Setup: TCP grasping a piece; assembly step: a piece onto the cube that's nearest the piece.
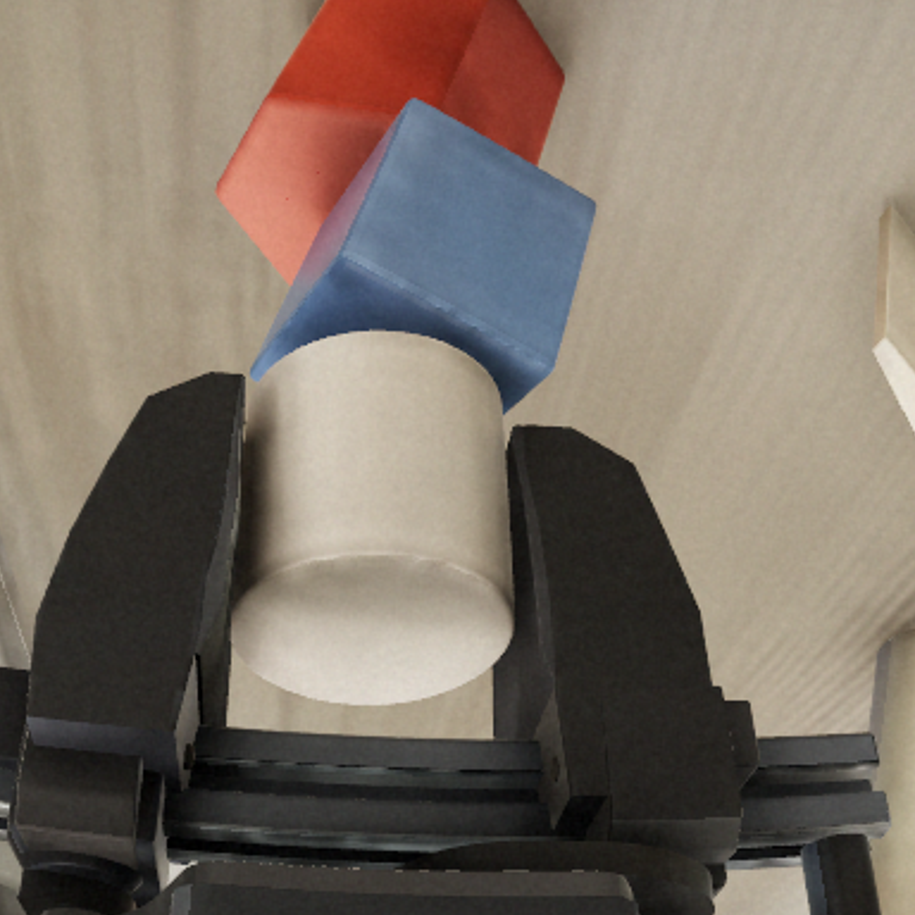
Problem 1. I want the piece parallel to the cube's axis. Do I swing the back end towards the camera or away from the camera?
away

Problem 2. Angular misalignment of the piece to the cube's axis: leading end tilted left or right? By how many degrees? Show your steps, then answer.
Leading end at (375, 419)
20 mm back along its center line: (374, 562)
If it were straight, that would be at (317, 562)
The difference has a component of 52.2 px right
At about 9.46 px/mm, that's 52.2 / 9.46 = 5.5 mm
Its back end leans asin(5.5 / 20) = 16° that way, so its leading end points left
Answer: left, 16°
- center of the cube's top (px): (390, 377)
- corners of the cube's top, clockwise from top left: (338, 248), (556, 373), (432, 483), (243, 378)
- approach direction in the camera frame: [0.33, -0.67, 0.66]
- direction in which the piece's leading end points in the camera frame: [0.03, -0.65, 0.76]
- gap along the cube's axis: 6.6 mm
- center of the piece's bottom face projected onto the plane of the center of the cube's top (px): (392, 376)
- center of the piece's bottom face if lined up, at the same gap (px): (373, 420)
